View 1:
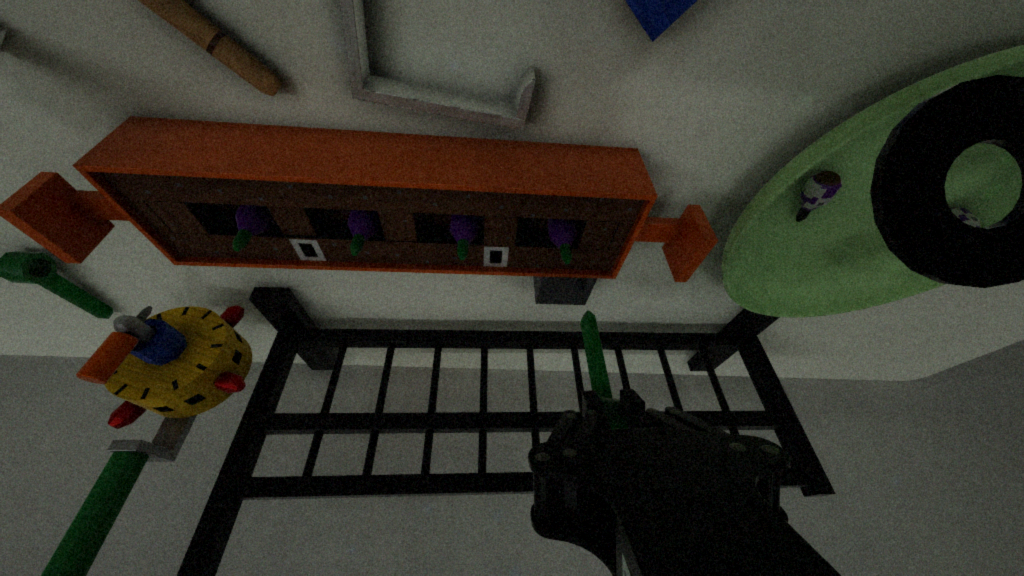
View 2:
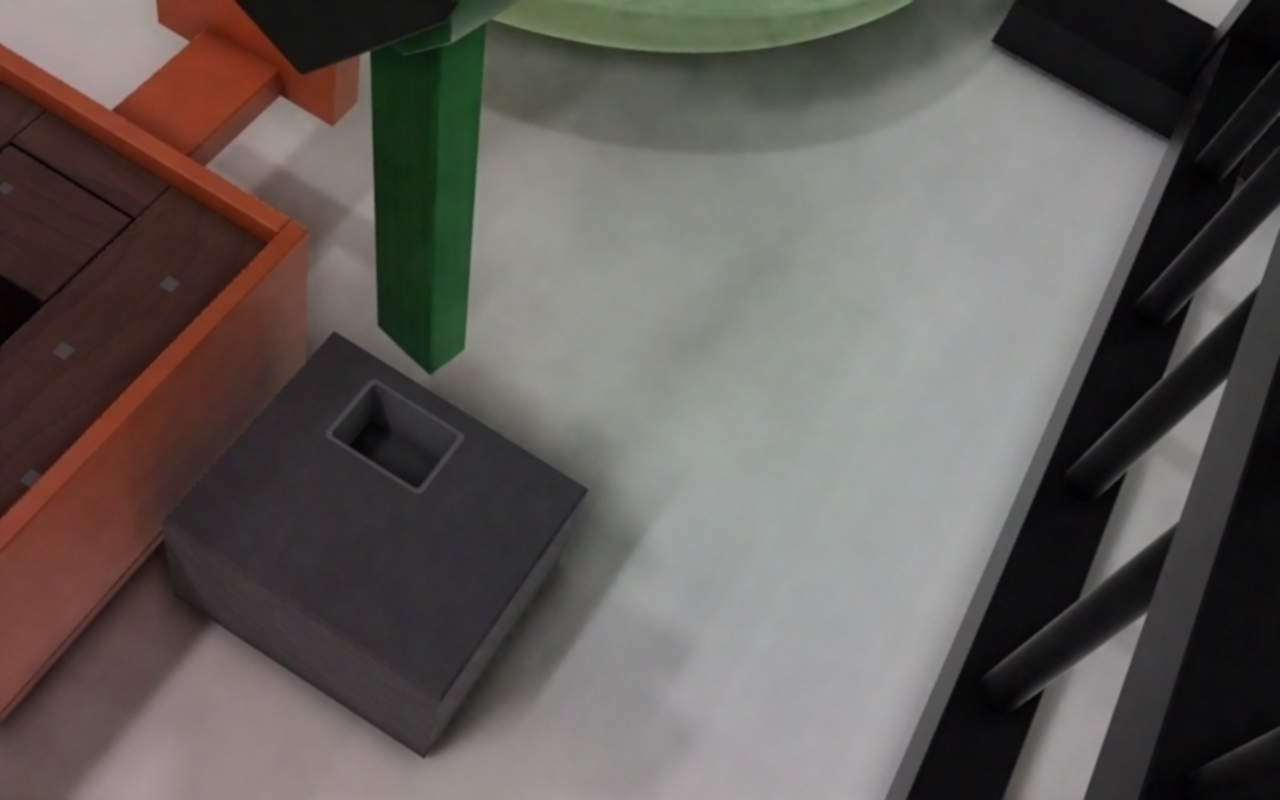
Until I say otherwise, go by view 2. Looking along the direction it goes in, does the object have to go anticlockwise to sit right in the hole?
Yes

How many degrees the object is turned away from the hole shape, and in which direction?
13.2° clockwise

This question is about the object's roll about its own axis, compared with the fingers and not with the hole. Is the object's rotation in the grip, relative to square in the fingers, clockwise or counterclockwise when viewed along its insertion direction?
Clockwise

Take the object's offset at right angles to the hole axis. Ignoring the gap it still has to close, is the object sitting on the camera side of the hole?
Yes

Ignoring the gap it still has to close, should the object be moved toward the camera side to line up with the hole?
No

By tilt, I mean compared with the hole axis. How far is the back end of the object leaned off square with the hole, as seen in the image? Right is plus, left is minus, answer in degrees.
-4.2°

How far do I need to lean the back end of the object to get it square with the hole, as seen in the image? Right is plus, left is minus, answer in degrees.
4.2°

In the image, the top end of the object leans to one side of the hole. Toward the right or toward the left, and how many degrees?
Toward the left, 4.2°

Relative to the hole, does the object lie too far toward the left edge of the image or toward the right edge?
It lies too far toward the right edge.

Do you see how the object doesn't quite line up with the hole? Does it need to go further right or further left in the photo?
It needs to go further left.

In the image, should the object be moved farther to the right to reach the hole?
No
